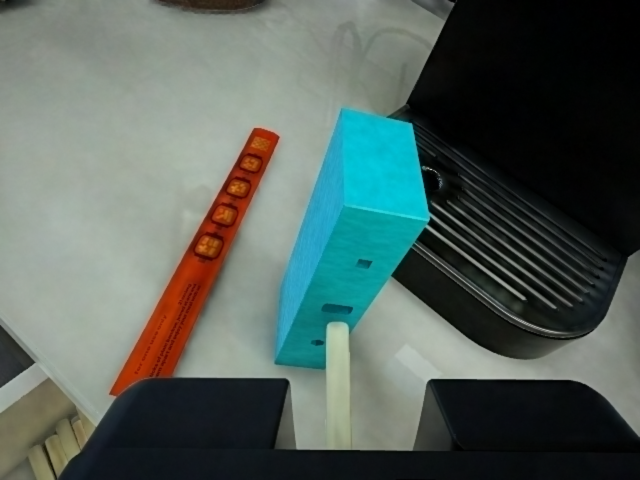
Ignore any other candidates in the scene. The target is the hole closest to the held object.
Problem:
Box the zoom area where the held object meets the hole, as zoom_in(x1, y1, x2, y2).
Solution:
zoom_in(280, 270, 400, 390)
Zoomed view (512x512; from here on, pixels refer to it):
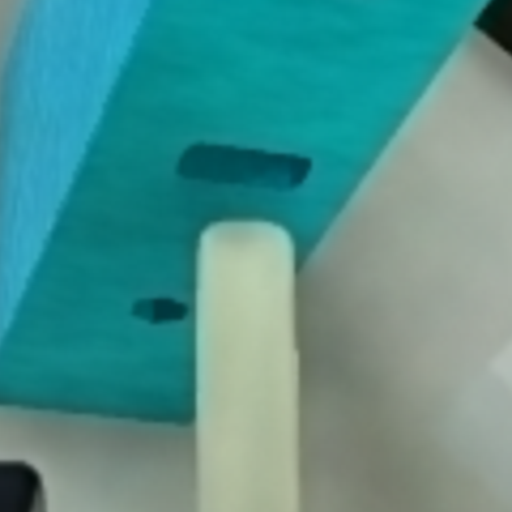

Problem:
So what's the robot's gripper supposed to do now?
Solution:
Roll the held object 14 degrees clockwise, as seen from its tail end. Then guide it straight in.

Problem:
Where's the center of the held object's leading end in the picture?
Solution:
(245, 225)

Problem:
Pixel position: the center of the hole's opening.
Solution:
(243, 167)

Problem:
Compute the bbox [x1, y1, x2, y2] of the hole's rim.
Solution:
[176, 143, 311, 189]

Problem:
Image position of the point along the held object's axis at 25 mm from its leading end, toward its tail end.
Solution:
(248, 476)

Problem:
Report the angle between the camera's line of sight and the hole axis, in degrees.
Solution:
61 degrees

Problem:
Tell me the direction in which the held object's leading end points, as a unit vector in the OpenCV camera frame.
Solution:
[0.01, -0.80, 0.59]

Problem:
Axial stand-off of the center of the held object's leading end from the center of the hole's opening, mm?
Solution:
6.7 mm

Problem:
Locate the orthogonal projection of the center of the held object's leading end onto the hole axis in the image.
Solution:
(244, 226)

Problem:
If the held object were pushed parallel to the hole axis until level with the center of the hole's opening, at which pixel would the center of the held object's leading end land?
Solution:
(244, 165)

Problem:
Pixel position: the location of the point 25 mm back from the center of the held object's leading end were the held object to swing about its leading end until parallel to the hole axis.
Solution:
(248, 474)
